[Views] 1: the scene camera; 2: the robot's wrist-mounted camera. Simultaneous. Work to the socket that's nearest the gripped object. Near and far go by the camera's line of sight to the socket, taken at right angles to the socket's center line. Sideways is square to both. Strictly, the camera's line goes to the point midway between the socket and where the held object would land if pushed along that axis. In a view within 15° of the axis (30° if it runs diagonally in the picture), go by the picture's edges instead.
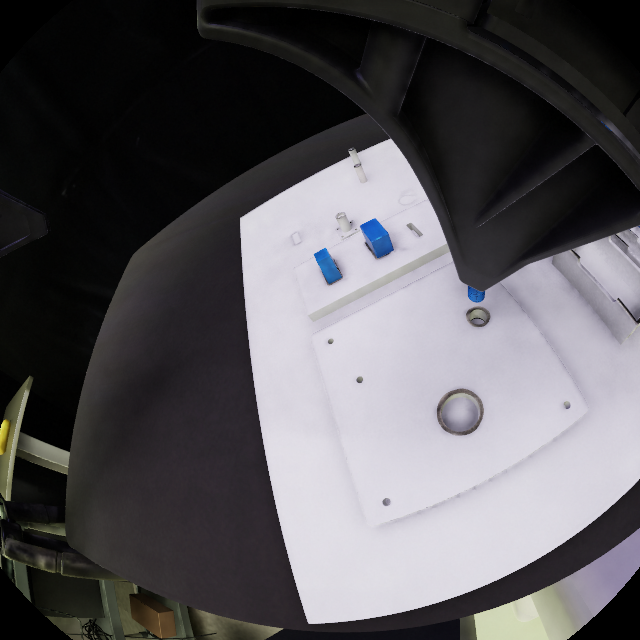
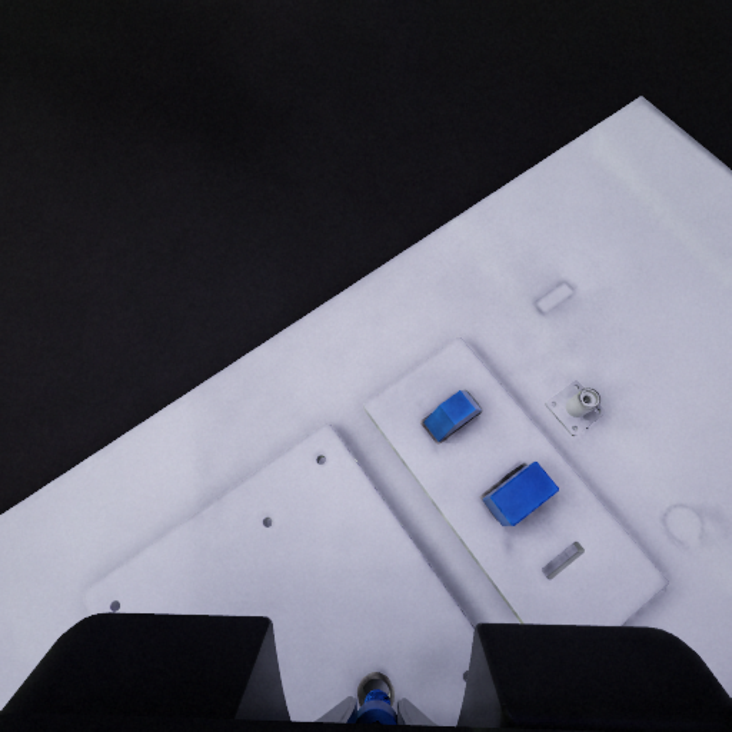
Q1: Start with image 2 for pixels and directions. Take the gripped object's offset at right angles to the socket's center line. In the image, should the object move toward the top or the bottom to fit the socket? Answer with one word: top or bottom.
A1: bottom
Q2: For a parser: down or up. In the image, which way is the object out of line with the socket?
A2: up
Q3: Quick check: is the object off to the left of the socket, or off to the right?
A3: It's off to the right.
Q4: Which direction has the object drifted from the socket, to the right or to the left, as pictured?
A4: It has drifted to the right.
